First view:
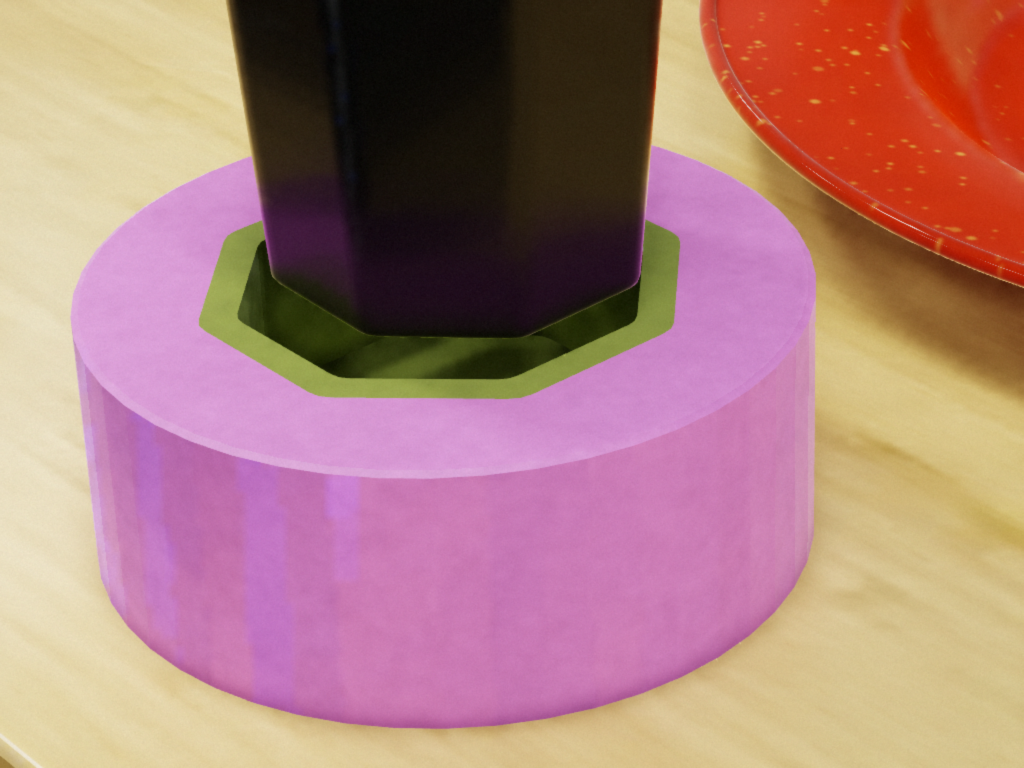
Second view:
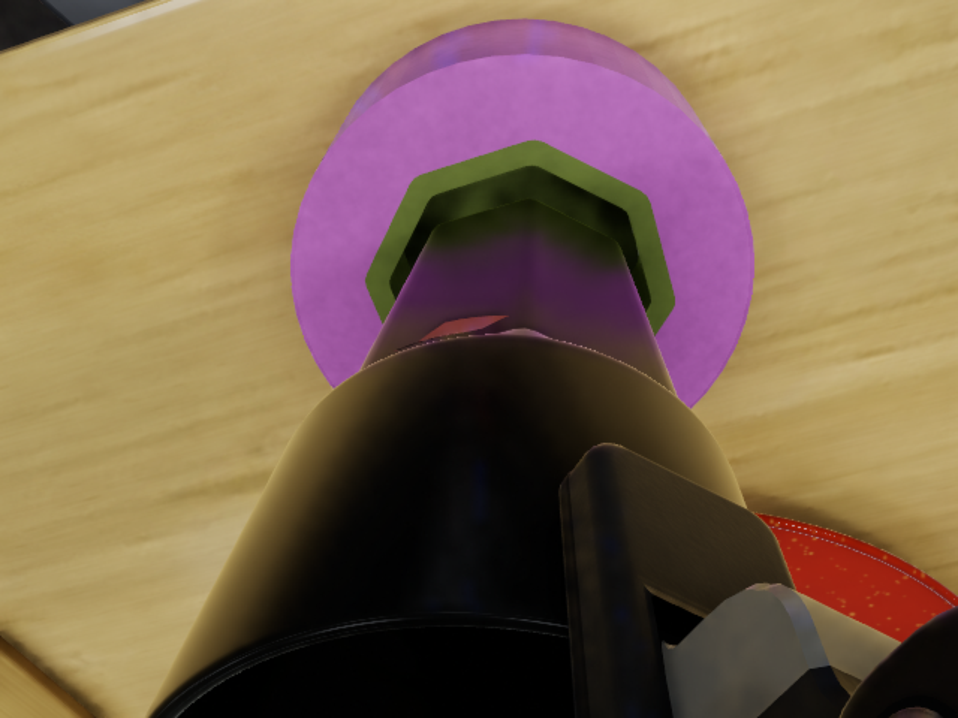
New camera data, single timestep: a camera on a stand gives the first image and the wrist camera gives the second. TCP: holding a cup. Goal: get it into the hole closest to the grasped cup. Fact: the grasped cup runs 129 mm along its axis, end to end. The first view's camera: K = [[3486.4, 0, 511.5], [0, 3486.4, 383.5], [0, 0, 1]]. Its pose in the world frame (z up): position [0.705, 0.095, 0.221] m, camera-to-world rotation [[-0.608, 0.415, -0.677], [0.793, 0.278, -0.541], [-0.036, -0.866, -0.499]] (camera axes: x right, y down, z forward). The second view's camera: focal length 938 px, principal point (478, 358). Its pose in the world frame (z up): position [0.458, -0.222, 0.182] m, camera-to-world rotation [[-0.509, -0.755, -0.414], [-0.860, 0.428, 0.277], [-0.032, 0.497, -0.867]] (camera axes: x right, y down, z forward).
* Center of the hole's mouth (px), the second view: (520, 292)
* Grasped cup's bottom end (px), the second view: (518, 312)
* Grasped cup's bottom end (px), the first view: (460, 247)
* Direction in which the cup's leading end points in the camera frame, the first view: [0.03, 0.85, 0.53]
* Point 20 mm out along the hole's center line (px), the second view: (520, 334)
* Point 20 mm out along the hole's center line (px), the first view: (436, 150)
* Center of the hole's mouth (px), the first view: (443, 280)
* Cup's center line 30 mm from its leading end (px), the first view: (453, 52)
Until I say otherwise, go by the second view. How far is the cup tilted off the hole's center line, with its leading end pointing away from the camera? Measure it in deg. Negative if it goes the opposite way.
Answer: 0
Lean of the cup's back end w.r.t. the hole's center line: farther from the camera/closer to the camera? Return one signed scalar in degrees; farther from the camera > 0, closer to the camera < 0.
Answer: 0
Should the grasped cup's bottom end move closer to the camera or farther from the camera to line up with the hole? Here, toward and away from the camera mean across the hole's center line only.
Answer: Closer
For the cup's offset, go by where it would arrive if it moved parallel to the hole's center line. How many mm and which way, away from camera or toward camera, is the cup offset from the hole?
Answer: 3 mm away from the camera.
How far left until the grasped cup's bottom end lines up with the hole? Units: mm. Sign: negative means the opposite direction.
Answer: 0
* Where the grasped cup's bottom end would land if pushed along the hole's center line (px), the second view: (518, 303)
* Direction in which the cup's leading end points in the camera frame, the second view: [0.07, -0.49, 0.87]
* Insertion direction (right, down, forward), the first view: [0.04, 0.87, 0.50]
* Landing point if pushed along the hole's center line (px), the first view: (462, 277)
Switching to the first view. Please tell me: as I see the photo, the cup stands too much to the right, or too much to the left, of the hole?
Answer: Too much to the right
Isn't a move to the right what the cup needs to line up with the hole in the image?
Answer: No
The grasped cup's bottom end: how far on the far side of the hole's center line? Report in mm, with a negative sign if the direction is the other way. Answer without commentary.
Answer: +1
